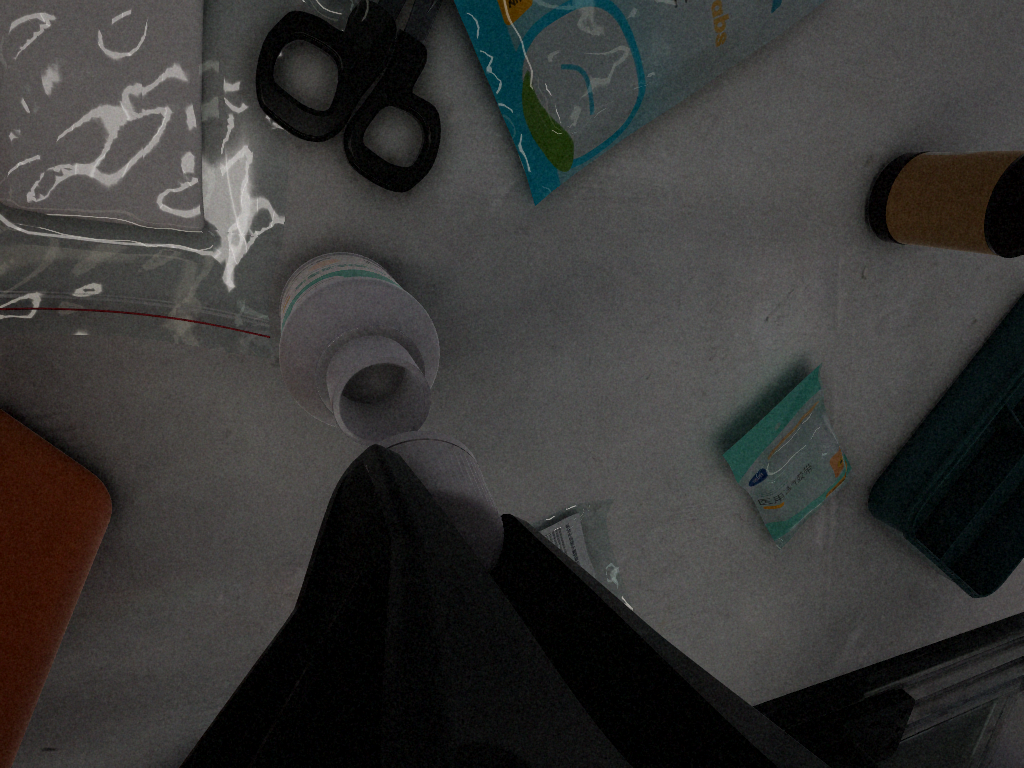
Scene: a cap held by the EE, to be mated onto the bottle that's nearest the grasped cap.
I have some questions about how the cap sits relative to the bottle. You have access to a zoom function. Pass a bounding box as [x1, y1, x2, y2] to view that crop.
[160, 260, 520, 620]
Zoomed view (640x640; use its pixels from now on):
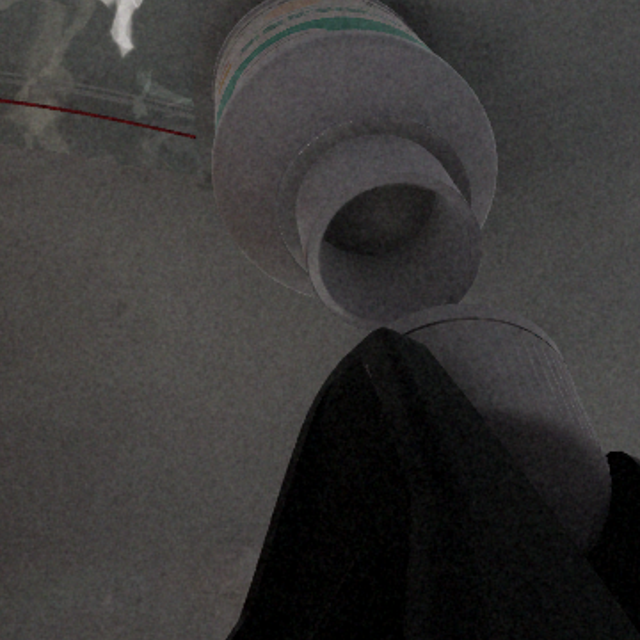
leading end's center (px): (452, 406)
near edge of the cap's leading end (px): (411, 312)
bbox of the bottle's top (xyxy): [305, 171, 483, 333]
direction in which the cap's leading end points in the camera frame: [-0.31, -0.43, 0.85]
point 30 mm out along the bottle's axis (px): (441, 357)
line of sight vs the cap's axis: 37°
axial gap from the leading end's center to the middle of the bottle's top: 22 mm
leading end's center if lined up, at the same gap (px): (428, 325)
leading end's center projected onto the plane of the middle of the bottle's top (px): (419, 326)
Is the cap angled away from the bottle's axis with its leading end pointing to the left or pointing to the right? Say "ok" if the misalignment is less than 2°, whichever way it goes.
right
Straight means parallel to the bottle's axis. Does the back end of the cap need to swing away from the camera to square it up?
No
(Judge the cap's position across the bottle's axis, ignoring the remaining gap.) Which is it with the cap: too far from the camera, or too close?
Too far from the camera, 11 mm.
